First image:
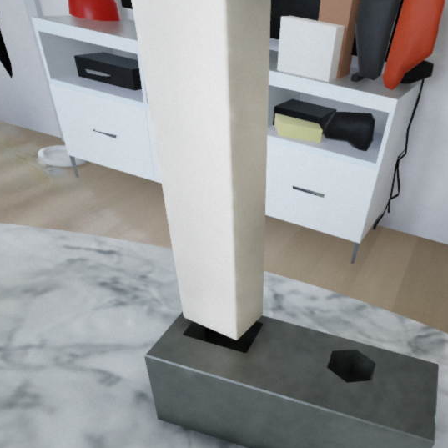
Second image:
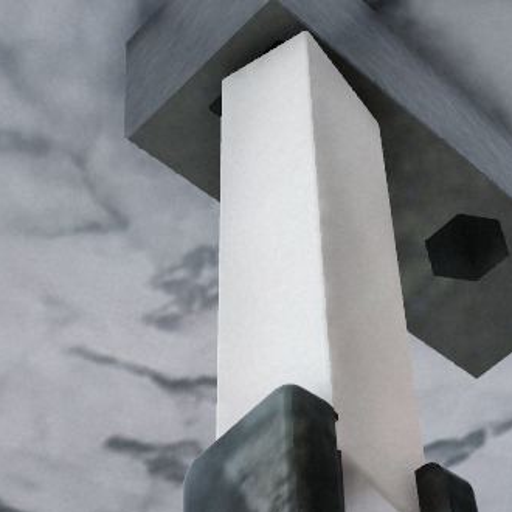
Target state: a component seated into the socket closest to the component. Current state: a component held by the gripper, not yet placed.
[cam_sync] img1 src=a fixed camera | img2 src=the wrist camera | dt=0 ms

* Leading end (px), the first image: (223, 316)
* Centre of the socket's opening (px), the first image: (224, 328)
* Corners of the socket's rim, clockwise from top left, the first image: (204, 306), (263, 323), (246, 353), (181, 334)
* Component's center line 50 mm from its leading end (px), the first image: (213, 164)
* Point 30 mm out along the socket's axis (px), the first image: (223, 250)
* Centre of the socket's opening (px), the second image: (293, 113)
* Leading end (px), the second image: (302, 102)
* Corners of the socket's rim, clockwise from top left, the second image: (206, 107), (279, 37), (377, 118), (306, 181)
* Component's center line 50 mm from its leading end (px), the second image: (314, 288)
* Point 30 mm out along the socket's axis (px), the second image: (309, 214)
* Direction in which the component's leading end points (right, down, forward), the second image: [-0.12, -0.68, 0.72]
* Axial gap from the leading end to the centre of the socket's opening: 2.5 mm
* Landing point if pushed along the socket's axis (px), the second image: (300, 94)
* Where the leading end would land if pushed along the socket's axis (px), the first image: (223, 322)

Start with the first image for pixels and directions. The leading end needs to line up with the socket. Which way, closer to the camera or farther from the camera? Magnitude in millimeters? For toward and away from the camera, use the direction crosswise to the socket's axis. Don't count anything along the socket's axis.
Closer, 4.1 mm

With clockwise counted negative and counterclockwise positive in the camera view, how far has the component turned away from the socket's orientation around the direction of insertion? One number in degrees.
-12°

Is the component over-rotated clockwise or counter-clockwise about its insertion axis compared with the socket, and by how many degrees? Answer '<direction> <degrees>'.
clockwise 12

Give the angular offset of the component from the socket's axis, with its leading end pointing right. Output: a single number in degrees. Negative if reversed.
3

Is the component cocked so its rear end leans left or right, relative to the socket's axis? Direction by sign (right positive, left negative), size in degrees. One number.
-3

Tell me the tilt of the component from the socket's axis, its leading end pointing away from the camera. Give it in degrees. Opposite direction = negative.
2

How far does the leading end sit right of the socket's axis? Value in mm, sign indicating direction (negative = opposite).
-0.1

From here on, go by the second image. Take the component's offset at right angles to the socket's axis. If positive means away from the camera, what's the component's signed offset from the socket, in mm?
-3.7 mm

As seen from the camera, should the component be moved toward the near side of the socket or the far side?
far
